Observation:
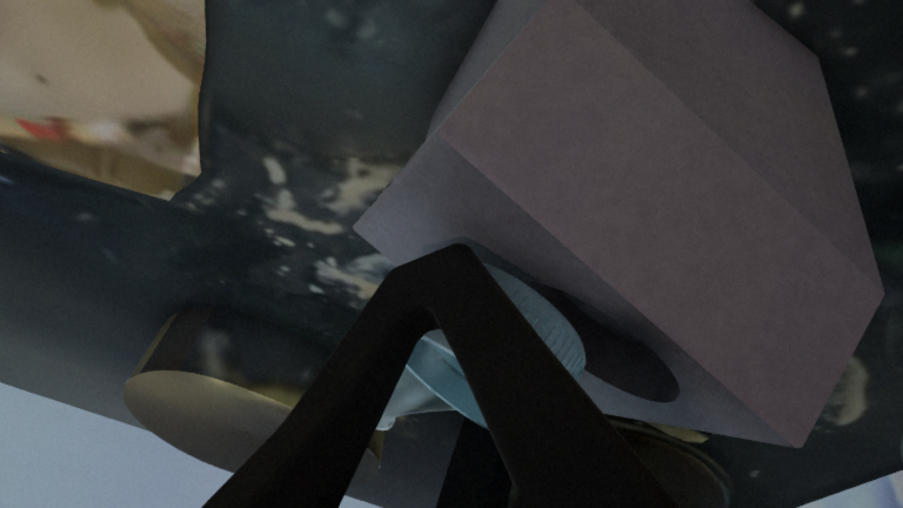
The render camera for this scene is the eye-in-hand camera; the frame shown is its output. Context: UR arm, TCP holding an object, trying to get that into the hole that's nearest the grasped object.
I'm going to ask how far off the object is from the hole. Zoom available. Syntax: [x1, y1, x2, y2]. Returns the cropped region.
[340, 30, 810, 500]
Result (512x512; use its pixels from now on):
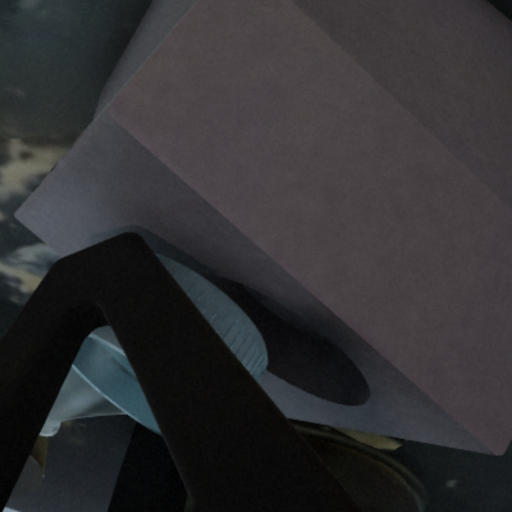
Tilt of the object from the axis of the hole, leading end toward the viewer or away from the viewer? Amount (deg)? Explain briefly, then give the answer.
Leading end at x=188, y=309
10 mm back along its center line: x=153, y=359
If it were straight, that would be at x=151, y=360
The difference has a component of 1.2 px toward the viewer
At about 1.27 px/mm, that's 1.2 / 1.27 = 0.9 mm
Its tail end leans asin(0.9 / 10) = 5° that way, so its leading end points away from the viewer
So: away, 5 degrees
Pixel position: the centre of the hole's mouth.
x=272, y=340
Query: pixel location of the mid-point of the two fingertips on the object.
x=145, y=318
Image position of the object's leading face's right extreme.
x=267, y=364
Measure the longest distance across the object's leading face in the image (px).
189 px
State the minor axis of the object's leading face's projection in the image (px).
68 px
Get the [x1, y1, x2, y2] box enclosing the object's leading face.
[112, 245, 271, 369]
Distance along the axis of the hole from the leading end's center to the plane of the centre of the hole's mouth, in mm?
4.1 mm
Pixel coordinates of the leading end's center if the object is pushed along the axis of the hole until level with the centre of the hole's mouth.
x=202, y=290
